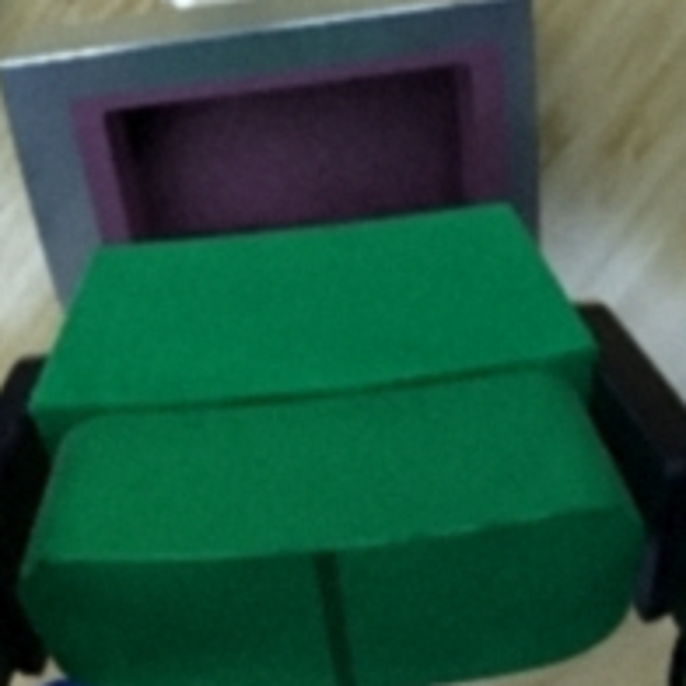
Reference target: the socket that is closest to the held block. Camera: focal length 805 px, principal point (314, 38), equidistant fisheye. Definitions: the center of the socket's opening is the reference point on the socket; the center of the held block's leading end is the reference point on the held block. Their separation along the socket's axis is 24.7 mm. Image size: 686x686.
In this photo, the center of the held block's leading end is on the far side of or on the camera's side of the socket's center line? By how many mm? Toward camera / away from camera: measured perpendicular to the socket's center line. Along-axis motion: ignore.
far side, 13.5 mm
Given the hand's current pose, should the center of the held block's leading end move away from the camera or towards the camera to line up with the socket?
towards
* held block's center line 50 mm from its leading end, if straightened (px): (336, 574)
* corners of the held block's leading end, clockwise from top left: (91, 246), (511, 200), (511, 367), (133, 408)
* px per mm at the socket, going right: 5.7
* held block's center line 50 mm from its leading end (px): (332, 570)
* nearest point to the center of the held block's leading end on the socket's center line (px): (303, 241)
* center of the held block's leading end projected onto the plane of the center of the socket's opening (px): (305, 240)
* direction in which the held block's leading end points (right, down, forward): [-0.04, -0.23, 0.97]
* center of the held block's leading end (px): (311, 316)
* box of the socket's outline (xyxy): [101, 61, 481, 271]
